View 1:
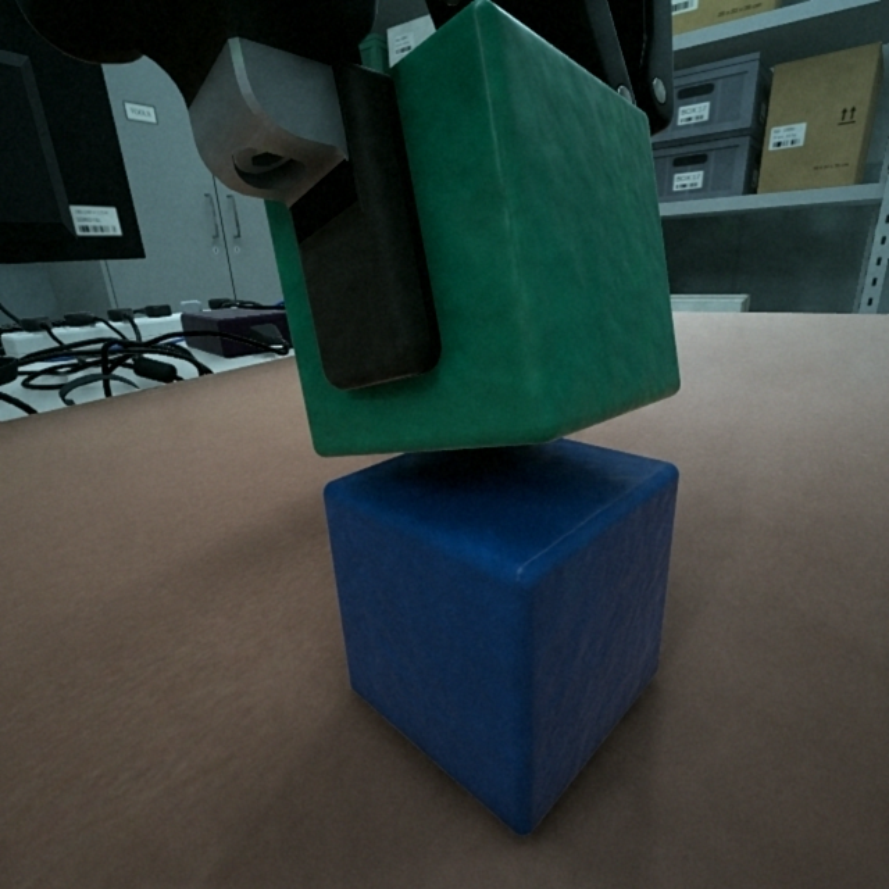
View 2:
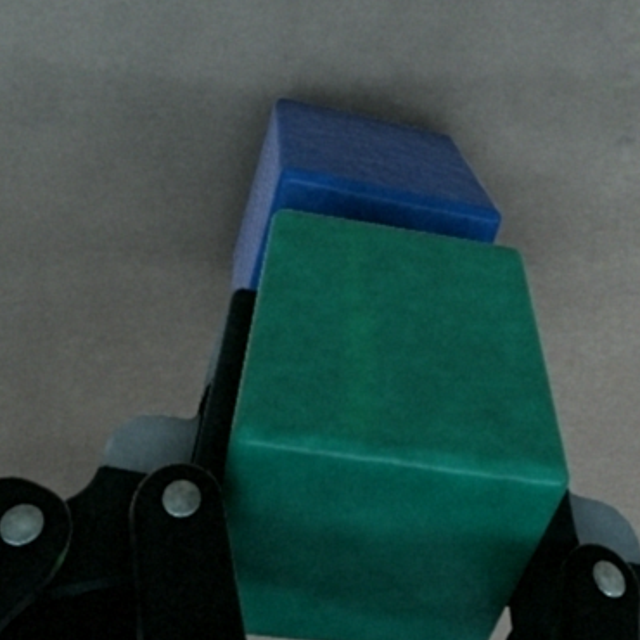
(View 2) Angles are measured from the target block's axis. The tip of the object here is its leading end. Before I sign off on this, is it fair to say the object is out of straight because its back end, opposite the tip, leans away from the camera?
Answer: Yes

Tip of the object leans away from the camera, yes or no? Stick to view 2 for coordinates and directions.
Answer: No

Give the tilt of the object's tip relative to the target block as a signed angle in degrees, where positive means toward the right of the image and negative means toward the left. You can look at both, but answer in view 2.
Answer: +11°

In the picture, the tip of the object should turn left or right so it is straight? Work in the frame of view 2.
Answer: left

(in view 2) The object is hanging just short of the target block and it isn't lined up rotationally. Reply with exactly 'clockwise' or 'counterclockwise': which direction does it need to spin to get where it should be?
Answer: clockwise

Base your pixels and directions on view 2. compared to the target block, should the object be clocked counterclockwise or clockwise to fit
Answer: clockwise

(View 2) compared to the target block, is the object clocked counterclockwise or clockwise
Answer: counterclockwise

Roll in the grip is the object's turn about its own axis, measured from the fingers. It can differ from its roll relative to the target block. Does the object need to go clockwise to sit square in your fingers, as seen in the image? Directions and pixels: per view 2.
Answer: Yes

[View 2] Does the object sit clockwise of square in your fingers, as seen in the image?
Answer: No
